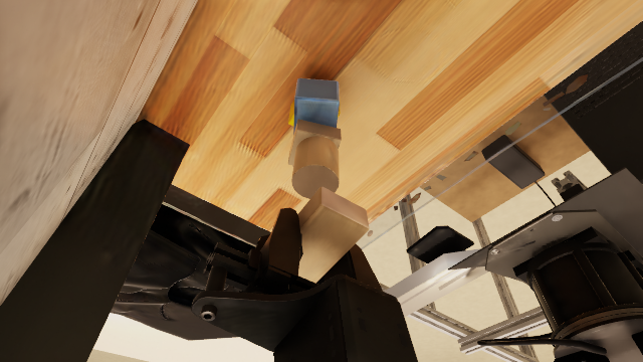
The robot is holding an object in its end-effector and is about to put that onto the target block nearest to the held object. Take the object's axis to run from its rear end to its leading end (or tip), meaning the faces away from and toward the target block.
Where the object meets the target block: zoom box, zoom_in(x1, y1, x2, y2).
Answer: zoom_in(200, 110, 400, 310)
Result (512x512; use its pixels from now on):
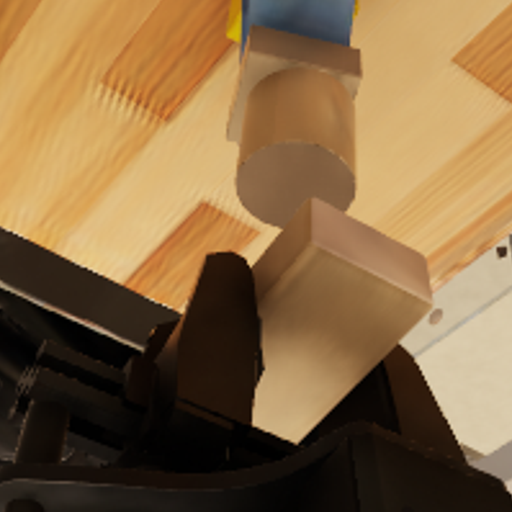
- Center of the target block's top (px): x=295, y=188
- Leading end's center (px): x=287, y=318
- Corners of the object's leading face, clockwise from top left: x=310, y=190, x=429, y=254, x=269, y=422, x=159, y=375
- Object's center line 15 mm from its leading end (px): x=285, y=370
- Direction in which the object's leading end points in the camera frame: [0.00, -0.58, 0.81]
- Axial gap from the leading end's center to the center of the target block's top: 36.5 mm
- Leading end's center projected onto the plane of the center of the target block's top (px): x=293, y=200
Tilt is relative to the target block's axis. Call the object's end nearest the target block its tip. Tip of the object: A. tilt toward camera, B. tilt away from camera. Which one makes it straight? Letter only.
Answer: A
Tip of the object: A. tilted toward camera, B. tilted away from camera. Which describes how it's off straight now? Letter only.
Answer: B
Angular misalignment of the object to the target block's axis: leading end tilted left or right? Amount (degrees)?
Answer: Left, 1 deg
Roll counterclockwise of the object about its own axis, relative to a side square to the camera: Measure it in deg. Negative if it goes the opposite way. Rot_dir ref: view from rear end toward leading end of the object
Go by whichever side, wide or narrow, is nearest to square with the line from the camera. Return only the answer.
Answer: -31
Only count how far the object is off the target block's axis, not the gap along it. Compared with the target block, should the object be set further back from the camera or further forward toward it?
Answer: Further forward
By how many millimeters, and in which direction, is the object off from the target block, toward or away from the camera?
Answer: 3.8 mm away from the camera
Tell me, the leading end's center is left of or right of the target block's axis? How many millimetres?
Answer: Left, 0.3 mm
